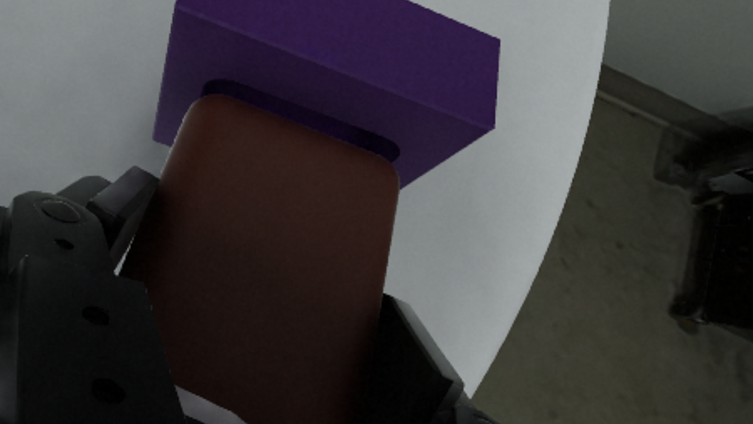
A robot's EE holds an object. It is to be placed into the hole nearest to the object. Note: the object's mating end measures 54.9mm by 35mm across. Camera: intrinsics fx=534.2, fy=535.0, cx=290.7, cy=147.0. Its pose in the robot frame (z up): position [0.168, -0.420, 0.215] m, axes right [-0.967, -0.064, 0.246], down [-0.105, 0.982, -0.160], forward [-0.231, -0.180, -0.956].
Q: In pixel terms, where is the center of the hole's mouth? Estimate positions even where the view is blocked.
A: [292, 138]
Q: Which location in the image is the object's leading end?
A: [290, 145]
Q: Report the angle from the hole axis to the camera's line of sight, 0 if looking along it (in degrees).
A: 62 degrees
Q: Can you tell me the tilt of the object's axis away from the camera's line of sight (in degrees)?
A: 61 degrees
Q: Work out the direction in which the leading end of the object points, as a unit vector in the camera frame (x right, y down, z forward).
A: [0.24, -0.84, 0.49]
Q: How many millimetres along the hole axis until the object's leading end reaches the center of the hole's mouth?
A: 6.6 mm
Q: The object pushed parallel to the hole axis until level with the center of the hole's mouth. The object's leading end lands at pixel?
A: [295, 124]
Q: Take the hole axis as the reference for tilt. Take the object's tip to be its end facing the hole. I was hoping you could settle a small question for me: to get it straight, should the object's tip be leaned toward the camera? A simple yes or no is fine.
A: Yes
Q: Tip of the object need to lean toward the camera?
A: Yes
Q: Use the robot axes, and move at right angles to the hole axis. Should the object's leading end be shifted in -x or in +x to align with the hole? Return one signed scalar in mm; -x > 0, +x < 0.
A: +1.2
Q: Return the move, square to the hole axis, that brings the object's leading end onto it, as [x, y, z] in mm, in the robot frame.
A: [-1.2, 2.3, -8.0]
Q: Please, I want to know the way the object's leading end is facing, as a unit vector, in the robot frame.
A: [-0.26, -0.93, -0.27]
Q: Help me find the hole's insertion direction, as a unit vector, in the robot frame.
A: [-0.23, -0.94, -0.24]
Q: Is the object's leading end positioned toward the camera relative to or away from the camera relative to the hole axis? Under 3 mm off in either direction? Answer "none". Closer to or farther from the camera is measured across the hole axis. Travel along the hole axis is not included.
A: toward
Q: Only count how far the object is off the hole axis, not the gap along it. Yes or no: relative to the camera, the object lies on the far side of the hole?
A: No
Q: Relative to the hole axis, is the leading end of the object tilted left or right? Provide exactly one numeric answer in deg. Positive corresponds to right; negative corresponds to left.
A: +1
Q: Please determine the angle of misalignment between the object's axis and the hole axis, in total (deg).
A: 3 degrees
